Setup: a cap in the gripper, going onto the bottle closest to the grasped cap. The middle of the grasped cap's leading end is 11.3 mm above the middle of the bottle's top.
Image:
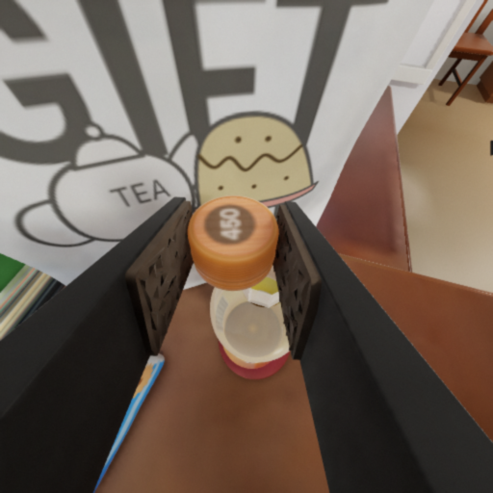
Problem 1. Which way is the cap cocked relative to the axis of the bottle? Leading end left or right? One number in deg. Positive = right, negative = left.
-0.4
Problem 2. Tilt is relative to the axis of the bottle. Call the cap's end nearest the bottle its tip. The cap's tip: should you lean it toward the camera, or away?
away
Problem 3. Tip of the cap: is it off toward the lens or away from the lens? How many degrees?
Toward the lens, 5.5°
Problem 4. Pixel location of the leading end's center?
(234, 254)
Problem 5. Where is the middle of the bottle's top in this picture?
(267, 269)
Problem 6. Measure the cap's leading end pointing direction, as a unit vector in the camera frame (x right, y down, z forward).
[-0.04, 0.59, 0.80]
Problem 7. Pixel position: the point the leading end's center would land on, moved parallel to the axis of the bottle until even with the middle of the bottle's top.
(234, 267)
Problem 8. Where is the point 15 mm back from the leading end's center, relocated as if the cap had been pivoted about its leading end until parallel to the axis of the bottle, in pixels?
(232, 234)
